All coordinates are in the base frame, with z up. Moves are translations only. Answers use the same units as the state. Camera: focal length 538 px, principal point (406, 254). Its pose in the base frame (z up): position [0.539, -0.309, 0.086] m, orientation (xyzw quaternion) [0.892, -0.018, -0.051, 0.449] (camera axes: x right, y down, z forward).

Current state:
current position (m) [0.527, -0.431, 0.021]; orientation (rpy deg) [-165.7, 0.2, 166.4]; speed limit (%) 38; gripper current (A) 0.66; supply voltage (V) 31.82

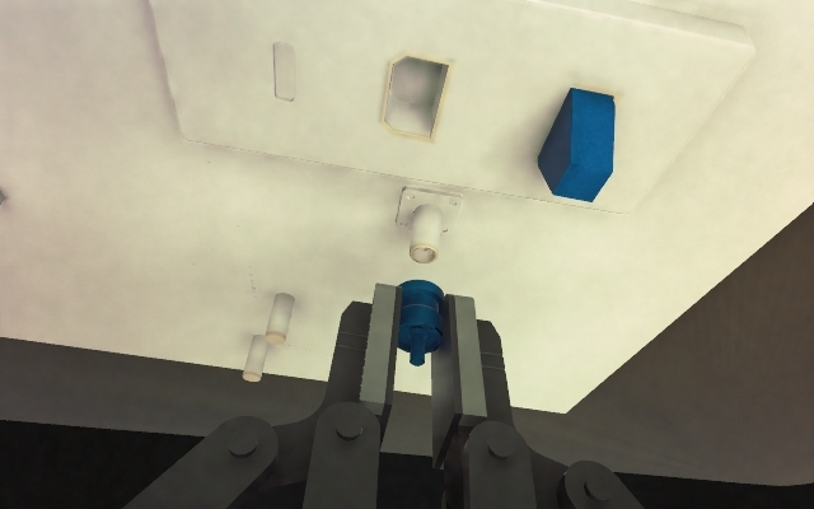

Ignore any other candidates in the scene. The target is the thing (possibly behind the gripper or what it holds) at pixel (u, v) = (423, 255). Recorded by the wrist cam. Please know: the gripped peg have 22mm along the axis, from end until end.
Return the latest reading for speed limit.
38%
